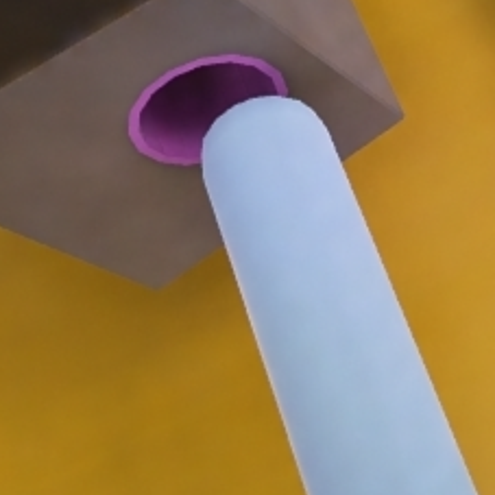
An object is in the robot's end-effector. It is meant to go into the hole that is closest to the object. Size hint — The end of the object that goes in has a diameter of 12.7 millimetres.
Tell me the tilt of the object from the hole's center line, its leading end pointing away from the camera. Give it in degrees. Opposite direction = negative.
4

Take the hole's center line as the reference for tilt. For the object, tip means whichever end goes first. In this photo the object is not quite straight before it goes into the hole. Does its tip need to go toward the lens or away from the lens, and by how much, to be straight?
Toward the lens, 4°

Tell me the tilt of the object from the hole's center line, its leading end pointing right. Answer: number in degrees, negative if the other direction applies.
1

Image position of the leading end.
[258, 133]

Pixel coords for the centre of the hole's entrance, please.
[208, 112]

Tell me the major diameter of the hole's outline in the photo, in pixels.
143

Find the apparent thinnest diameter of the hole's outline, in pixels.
88

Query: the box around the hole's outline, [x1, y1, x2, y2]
[138, 61, 277, 158]

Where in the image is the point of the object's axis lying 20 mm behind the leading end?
[319, 298]

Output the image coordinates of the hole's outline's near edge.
[191, 68]

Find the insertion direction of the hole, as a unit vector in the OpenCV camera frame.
[-0.33, -0.79, 0.51]

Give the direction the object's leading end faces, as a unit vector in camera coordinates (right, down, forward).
[-0.31, -0.76, 0.57]

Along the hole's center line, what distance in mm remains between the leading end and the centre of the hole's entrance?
4.3 mm

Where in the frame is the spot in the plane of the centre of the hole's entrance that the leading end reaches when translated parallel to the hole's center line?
[245, 100]

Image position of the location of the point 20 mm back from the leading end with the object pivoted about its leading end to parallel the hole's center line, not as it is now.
[324, 304]

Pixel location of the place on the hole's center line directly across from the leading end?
[221, 145]
